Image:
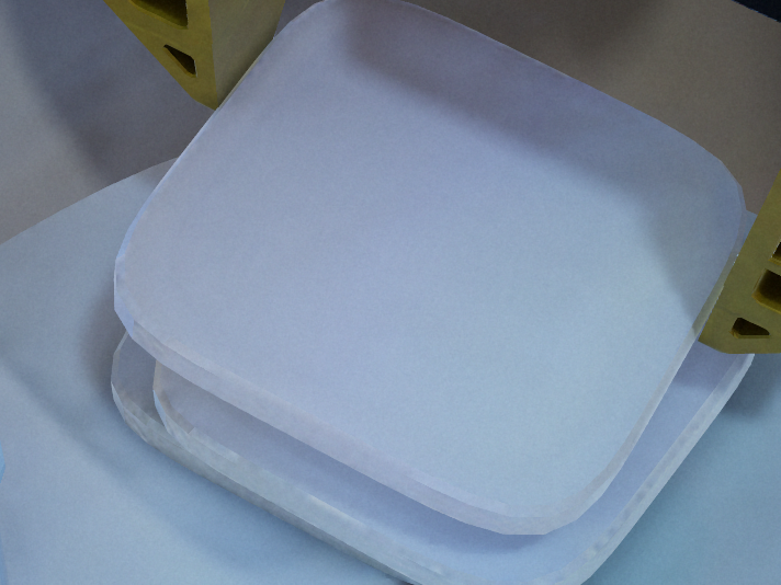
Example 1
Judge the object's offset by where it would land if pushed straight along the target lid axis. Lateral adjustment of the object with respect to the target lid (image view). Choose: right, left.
Right

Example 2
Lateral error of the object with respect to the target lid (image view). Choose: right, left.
Left

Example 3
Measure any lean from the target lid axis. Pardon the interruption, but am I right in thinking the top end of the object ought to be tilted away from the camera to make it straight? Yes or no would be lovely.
Yes

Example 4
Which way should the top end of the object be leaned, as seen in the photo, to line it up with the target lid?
Left

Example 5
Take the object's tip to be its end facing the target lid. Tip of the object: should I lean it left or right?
Right.

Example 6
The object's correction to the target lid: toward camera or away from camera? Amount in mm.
Away from camera, 5.6 mm.

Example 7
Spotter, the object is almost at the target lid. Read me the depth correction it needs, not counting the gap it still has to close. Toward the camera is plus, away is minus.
-5.6 mm

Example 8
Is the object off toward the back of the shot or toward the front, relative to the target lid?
Toward the front

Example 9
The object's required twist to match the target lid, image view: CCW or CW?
CW

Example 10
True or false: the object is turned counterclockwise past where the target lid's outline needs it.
True

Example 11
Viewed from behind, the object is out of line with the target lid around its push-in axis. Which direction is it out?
Counterclockwise
